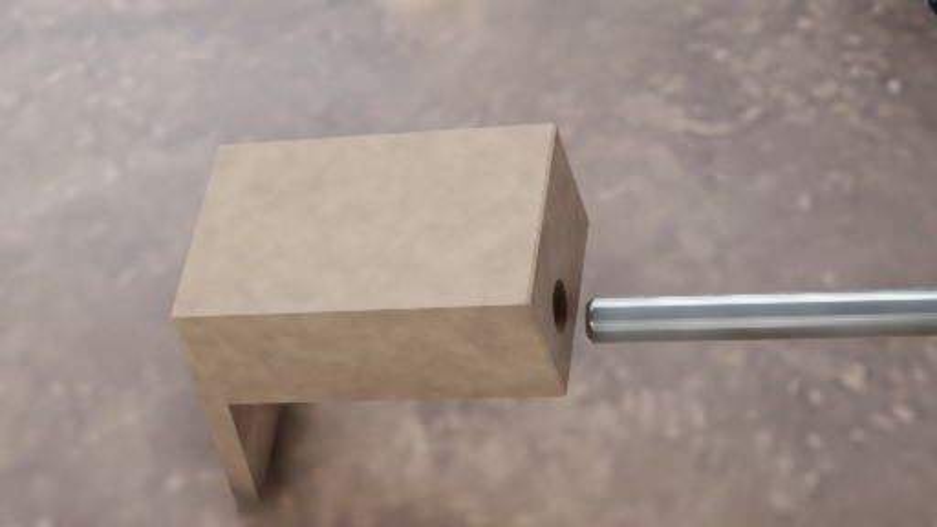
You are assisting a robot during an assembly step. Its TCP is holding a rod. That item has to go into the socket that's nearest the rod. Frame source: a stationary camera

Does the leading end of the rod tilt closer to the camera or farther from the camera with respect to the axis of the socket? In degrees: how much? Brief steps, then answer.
Leading end at [586, 320]
30 mm back along its center line: [779, 315]
If it were straight, that would be at [777, 313]
The difference has a component of 3.6 px farther from the camera
At about 0.87 px/mm, that's 3.6 / 0.87 = 4.1 mm
Its tail end leans asin(4.1 / 30) = 8° that way, so its leading end points closer to the camera
=> 8° closer

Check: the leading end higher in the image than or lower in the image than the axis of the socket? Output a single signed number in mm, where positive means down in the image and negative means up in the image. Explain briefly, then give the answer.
Leading end at [586, 320], socket at [560, 307]
Gap along the axis ≈ 3.1 mm
Pushed straight in, it lands at [567, 321]
Its miss has a component of 14.3 px down in the image
Scale that way ≈ 6.38 px/mm
Offset = 14.3 / 6.38 = 2.2 mm
=> 2.2

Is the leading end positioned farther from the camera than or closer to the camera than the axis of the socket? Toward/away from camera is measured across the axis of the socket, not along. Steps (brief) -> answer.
Leading end at [586, 320], socket at [560, 307]
Gap along the axis ≈ 3.1 mm
Pushed straight in, it lands at [567, 321]
Its miss has a component of 7.2 px farther from the camera
Scale that way ≈ 1.55 px/mm
Offset = 7.2 / 1.55 = 4.6 mm
=> Farther
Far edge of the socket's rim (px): [567, 306]
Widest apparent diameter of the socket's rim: 57 px
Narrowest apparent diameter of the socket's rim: 14 px
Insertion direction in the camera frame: [-0.96, 0.04, 0.29]
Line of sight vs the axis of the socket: 76°
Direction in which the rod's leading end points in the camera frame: [-0.99, 0.03, 0.15]
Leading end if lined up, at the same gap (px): [579, 306]
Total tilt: 8°
